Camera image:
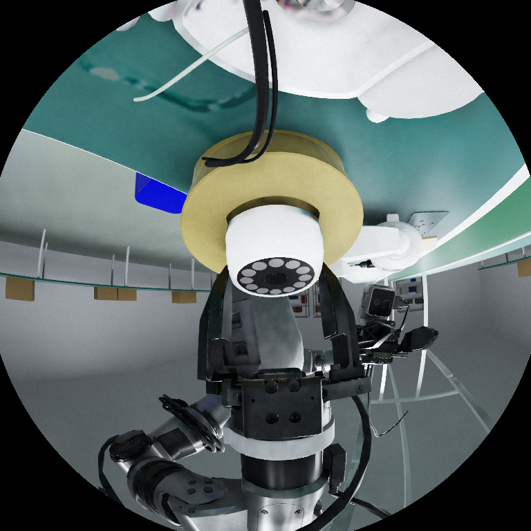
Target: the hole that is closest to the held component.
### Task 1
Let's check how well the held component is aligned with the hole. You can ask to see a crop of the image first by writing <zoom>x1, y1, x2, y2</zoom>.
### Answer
<zoom>170, 140, 340, 310</zoom>
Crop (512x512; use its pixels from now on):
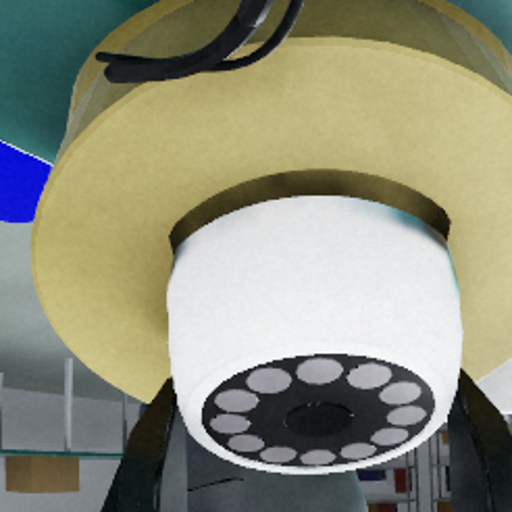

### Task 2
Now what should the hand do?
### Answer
Shift the held component 3.0 mm to the near side. Then slide it straight in.
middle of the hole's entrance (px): (312, 301)
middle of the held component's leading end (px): (311, 319)
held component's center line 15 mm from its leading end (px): (315, 368)
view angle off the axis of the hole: 49.9°
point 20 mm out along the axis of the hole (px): (318, 367)
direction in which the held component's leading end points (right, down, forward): [-0.03, -0.84, 0.54]
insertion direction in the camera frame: [-0.04, -0.84, 0.54]
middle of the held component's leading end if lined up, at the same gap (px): (313, 311)
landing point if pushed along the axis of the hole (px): (310, 309)
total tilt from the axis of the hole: 0.8°
